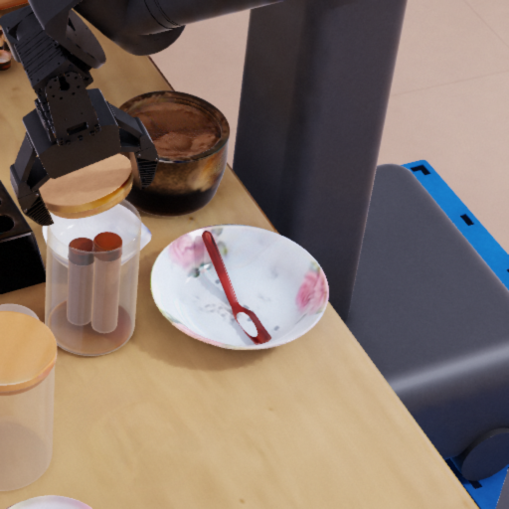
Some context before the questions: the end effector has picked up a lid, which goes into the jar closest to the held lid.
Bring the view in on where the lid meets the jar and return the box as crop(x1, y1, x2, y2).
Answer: crop(0, 90, 190, 280)
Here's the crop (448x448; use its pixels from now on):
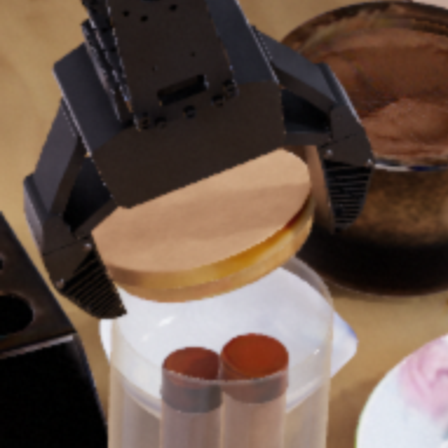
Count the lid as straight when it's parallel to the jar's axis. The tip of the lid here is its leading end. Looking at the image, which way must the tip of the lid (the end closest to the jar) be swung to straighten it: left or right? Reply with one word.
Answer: left
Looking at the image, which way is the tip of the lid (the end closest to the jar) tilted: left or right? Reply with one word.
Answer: right
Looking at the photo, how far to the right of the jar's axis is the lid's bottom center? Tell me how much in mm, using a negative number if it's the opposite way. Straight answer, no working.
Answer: -6
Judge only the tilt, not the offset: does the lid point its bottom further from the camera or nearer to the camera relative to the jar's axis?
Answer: nearer
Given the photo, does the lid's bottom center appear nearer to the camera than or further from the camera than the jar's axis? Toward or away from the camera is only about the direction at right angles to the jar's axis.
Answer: further
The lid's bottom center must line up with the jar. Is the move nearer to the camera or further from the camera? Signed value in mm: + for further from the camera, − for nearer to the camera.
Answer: -11
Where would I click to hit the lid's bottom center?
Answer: [212, 244]
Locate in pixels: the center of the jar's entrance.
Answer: [223, 309]
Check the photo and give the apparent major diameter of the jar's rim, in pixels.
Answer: 216 px
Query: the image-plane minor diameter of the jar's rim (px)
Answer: 140 px
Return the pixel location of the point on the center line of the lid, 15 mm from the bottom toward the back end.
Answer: [203, 216]
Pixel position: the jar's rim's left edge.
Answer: [114, 303]
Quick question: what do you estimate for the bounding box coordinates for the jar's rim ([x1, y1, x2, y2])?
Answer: [114, 239, 330, 381]
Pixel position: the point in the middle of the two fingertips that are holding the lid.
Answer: [234, 294]
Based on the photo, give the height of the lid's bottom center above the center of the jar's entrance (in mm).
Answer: 28 mm
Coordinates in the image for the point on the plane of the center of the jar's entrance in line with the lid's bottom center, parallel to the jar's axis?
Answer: [210, 292]
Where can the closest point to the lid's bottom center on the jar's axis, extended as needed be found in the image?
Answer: [225, 261]
